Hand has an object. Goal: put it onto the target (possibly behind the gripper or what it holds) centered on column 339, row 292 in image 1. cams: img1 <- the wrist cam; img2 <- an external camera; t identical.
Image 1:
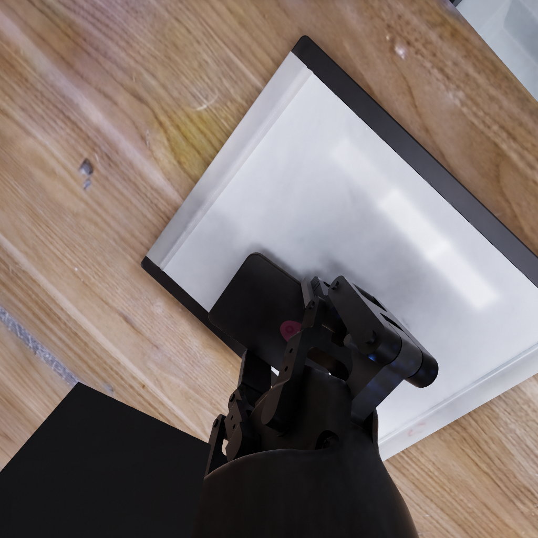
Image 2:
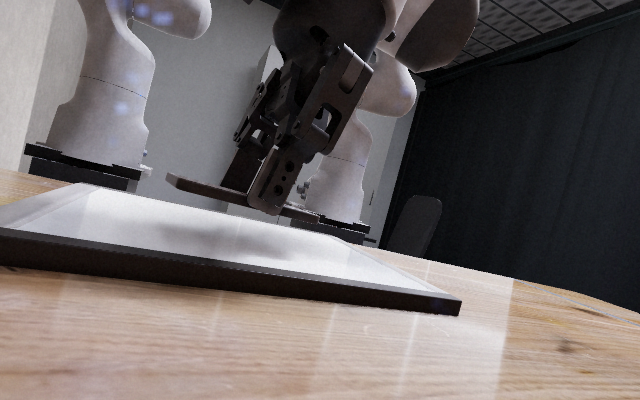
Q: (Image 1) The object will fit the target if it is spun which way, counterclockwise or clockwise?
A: clockwise
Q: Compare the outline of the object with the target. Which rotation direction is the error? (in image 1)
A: Counterclockwise
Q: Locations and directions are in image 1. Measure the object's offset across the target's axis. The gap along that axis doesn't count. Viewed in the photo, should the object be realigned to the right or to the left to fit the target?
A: Right
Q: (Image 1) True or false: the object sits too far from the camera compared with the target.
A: True
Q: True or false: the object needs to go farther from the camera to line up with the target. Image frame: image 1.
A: False
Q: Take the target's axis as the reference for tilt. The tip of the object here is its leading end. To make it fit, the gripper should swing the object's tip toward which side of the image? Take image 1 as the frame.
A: Right
